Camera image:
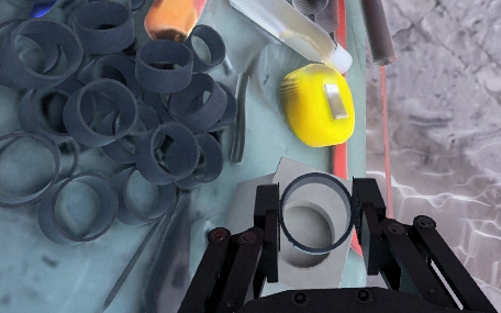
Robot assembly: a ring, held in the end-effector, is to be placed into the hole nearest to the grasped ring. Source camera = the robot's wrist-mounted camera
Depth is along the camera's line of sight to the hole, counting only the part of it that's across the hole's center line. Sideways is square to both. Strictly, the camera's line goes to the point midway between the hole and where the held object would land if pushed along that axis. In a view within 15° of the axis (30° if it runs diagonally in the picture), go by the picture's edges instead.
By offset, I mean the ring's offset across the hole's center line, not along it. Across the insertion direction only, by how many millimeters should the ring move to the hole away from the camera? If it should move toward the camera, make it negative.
+3.1 mm
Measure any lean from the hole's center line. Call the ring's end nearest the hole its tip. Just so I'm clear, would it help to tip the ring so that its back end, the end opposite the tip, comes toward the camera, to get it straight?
No
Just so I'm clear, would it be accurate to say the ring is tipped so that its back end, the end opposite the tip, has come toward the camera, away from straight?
Yes
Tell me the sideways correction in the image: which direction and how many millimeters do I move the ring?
Left, 2.6 mm
